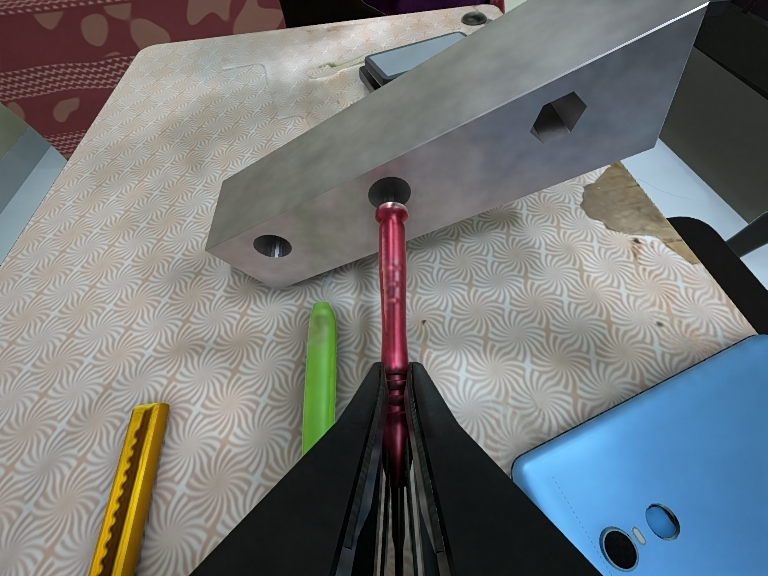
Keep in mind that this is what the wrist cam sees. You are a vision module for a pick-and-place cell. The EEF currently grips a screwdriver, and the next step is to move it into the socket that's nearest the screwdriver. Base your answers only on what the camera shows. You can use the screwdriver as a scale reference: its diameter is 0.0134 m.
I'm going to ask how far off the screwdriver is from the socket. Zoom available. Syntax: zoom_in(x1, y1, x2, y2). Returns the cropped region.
zoom_in(330, 150, 510, 330)
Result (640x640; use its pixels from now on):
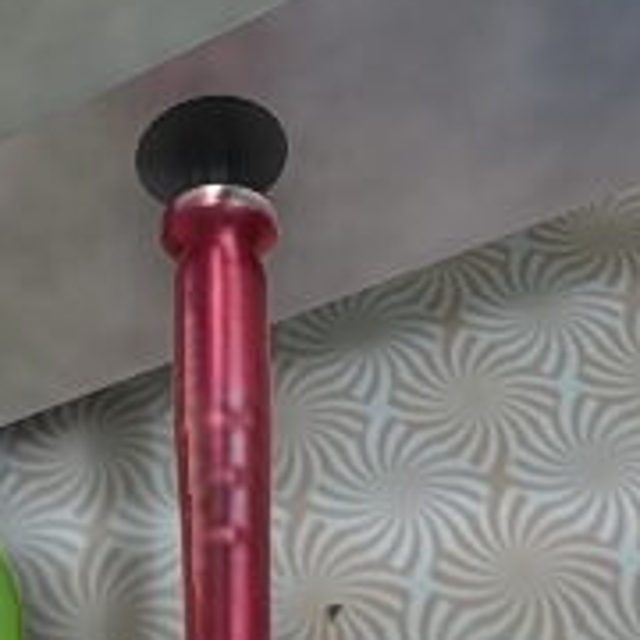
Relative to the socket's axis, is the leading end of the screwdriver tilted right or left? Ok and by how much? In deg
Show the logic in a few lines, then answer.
Leading end at (218, 216)
30 mm back along its center line: (223, 449)
If it were straight, that would be at (249, 432)
The difference has a component of 28.8 px left
At about 9.68 px/mm, that's 28.8 / 9.68 = 3.0 mm
Its tail end leans asin(3.0 / 30) = 6° that way, so its leading end points right
Final answer: 6° right
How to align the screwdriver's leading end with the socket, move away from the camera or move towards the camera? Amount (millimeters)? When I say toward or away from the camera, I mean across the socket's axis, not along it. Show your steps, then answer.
Leading end at (218, 216), socket at (211, 158)
Gap along the axis ≈ 7.3 mm
Pushed straight in, it lands at (212, 171)
Its miss has a component of 13.0 px away from the camera
Scale that way ≈ 6.41 px/mm
Offset = 13.0 / 6.41 = 2.0 mm
Final answer: 2.0 mm towards
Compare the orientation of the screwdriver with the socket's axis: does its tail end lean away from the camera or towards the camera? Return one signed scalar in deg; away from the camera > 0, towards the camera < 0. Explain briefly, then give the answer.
Leading end at (218, 216)
30 mm back along its center line: (223, 449)
If it were straight, that would be at (249, 432)
The difference has a component of 15.3 px away from the camera
At about 5.13 px/mm, that's 15.3 / 5.13 = 3.0 mm
Its tail end leans asin(3.0 / 30) = 6° that way, so its leading end points towards the camera
Final answer: 6
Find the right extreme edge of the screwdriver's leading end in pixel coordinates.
(277, 211)
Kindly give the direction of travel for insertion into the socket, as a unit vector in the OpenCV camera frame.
[-0.09, -0.86, 0.49]
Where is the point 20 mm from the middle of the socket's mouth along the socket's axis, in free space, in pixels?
(230, 288)
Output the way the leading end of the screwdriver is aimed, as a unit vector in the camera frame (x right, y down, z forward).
[-0.01, -0.92, 0.40]
